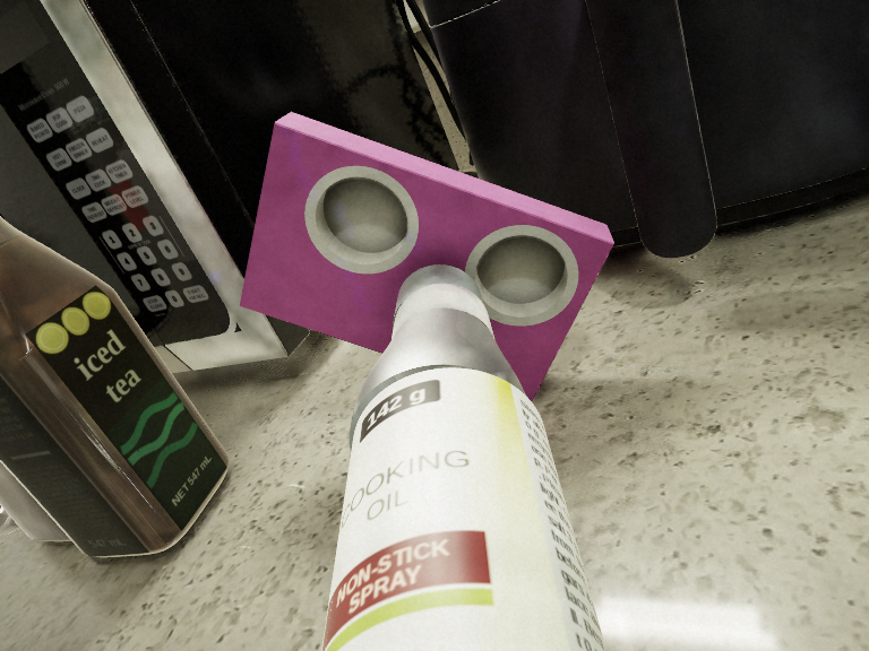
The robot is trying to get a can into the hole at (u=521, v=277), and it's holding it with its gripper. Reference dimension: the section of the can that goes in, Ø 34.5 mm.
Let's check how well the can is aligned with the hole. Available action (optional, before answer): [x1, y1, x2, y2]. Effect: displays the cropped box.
[200, 150, 610, 560]
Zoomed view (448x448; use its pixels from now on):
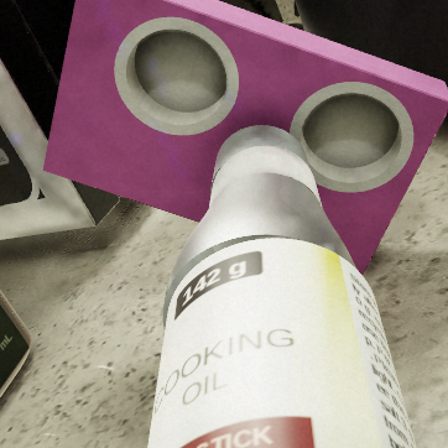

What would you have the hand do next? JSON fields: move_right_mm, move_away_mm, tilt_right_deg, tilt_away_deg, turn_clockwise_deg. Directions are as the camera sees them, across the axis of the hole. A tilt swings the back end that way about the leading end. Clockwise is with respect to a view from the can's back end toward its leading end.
{"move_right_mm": 32.1, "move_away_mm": -8.3, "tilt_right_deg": -7, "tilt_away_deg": 1, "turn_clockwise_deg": 0}

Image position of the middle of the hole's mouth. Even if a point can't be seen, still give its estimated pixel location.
[350, 139]

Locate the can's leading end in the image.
[261, 165]

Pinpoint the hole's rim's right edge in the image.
[401, 142]

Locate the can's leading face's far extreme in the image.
[260, 204]

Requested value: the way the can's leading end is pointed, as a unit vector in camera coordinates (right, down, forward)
[-0.02, -0.48, 0.88]

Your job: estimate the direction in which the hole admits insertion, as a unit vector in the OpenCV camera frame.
[0.10, -0.49, 0.87]

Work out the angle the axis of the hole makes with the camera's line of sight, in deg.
25

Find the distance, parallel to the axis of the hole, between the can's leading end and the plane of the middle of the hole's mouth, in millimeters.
9.4 mm

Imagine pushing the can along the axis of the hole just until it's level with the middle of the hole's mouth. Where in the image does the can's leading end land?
[263, 153]
